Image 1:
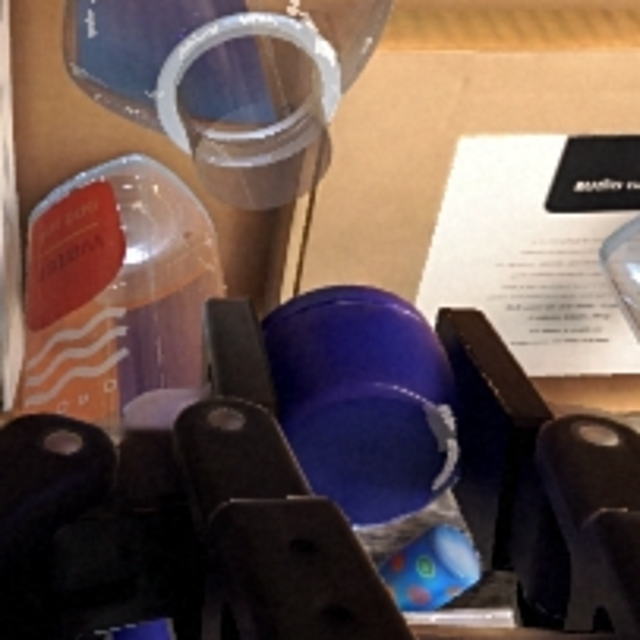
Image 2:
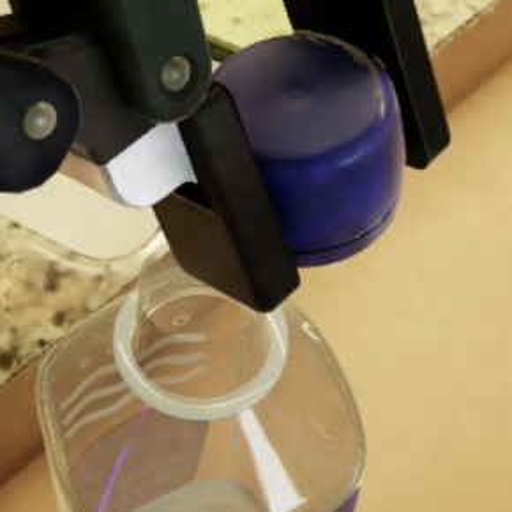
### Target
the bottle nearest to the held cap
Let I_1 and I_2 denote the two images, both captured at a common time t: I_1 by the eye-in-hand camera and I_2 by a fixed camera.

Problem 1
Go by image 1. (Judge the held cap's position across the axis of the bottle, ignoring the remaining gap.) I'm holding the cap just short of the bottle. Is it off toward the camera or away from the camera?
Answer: It's off away from the camera.
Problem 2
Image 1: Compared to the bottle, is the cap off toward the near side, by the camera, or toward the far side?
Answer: Toward the far side, 15.7 mm.
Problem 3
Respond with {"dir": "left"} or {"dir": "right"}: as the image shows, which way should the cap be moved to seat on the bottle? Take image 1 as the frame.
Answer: {"dir": "left"}
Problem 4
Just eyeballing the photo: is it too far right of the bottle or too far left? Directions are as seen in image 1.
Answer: It's too far right.
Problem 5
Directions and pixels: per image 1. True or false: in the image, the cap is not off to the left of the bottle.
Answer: True
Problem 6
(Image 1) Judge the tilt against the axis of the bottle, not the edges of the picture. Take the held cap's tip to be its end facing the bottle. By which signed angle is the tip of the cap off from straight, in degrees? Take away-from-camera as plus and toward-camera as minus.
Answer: +9°
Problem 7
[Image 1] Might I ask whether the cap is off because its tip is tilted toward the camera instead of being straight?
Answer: No
